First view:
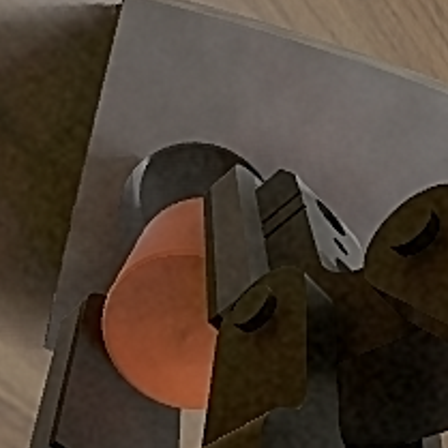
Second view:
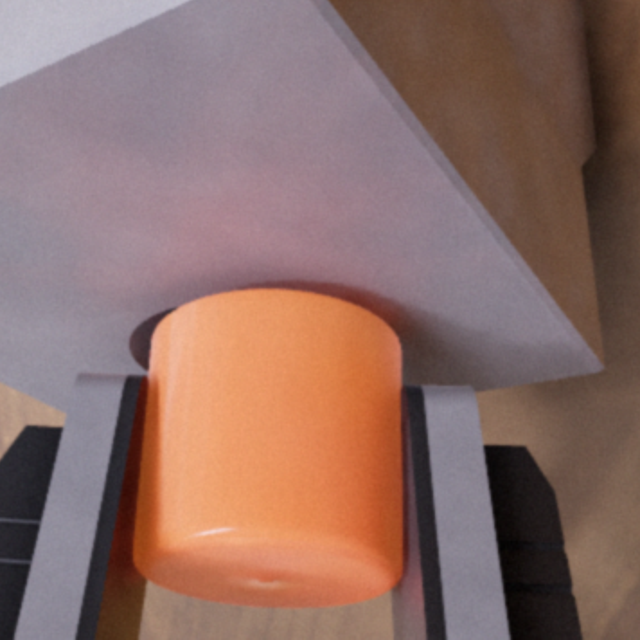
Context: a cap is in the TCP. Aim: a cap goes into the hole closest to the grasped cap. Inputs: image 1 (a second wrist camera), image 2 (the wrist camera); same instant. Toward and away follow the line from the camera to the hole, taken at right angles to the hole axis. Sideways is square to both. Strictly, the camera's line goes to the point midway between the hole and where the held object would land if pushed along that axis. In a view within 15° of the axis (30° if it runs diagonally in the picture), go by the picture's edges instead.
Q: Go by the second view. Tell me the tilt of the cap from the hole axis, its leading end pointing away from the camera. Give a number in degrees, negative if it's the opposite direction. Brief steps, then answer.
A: If it were straight, the cap would be seen about 66° from end-on
It's seen about 63° from end-on
Its tail end leans 66 - 63 = 3° towards the camera, so its leading end points away from the camera
=> 3

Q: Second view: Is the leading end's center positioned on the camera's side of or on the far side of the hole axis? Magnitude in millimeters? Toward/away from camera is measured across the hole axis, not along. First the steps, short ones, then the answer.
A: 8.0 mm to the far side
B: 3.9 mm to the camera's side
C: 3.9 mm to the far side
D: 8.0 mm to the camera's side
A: The second view: leading end at (275, 351), hole at (248, 355)
The first view: leading end at (210, 271), hole at (196, 222)
Let g be the gap along the axis, d the offset away from the second view's camera, and s the offset to the right in the second view
s ≈ 3.0 mm
In the second view it looks -0.6 mm out along the axis: 0.91 g + 0.41 d - 0.01 s = -0.6
In the first view it looks 6.7 mm across the axis (right is positive): -0.95 d - 0.31 s = 6.7
Solving: g = 3.0 mm, d = -8.0 mm
=> D

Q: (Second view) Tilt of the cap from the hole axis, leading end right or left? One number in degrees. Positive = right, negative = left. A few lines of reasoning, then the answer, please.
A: Leading end at (275, 351)
20 mm back along its center line: (268, 530)
If it were straight, that would be at (267, 533)
The difference has a component of 0.4 px right
At about 10.0 px/mm, that's 0.4 / 10.0 = 0.0 mm
Its tail end leans asin(0.0 / 20) = 0° that way
=> 0
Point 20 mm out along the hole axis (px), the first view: (172, 259)
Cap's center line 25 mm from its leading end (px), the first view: (187, 337)
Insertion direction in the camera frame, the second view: [0.06, -0.90, 0.44]
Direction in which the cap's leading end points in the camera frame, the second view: [0.06, -0.87, 0.49]
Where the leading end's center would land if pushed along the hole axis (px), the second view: (276, 327)
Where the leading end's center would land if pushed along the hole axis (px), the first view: (213, 266)
